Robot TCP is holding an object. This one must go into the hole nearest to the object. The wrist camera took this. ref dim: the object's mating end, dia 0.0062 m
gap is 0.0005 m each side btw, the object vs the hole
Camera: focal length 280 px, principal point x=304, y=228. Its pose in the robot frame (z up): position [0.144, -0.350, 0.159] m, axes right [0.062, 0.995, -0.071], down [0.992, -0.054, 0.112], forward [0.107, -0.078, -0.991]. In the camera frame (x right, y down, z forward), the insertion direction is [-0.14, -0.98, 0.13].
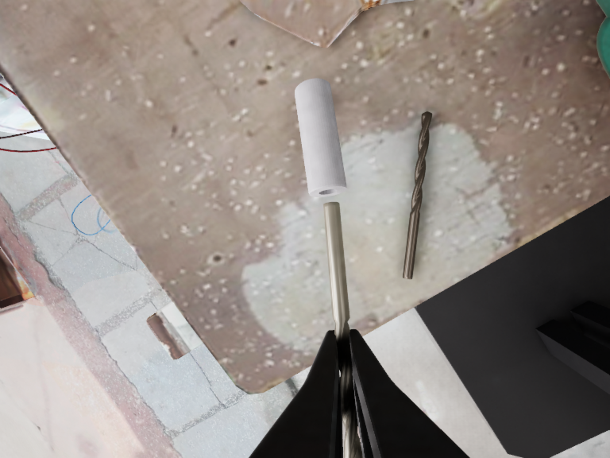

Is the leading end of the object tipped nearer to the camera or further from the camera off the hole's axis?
Further
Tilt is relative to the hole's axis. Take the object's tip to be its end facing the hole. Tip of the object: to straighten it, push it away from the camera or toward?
Toward
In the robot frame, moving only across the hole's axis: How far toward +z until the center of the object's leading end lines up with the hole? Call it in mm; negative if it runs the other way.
-4
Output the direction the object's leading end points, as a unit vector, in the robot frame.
[-0.96, -0.03, -0.27]
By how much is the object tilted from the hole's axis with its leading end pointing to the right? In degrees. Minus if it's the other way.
3
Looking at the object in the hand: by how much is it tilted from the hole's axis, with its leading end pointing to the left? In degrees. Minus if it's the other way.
-3
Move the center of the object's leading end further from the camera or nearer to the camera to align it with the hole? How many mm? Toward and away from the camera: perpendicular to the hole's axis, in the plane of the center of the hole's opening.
Further, 4 mm
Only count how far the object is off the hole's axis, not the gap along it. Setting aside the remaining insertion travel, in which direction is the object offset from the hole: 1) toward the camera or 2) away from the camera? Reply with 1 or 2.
1
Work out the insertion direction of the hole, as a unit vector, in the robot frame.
[-0.97, -0.09, -0.23]
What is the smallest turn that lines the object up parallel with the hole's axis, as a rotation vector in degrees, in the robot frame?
[-1, 2, 3]
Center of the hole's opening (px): x=327, y=192
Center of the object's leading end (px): x=331, y=203
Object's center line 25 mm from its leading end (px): x=337, y=270
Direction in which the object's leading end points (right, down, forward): [-0.07, -0.98, 0.17]
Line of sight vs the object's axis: 76°
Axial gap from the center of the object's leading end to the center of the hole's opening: 6 mm
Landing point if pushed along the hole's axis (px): x=329, y=189
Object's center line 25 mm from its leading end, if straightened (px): x=341, y=270
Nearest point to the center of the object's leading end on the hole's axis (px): x=330, y=206
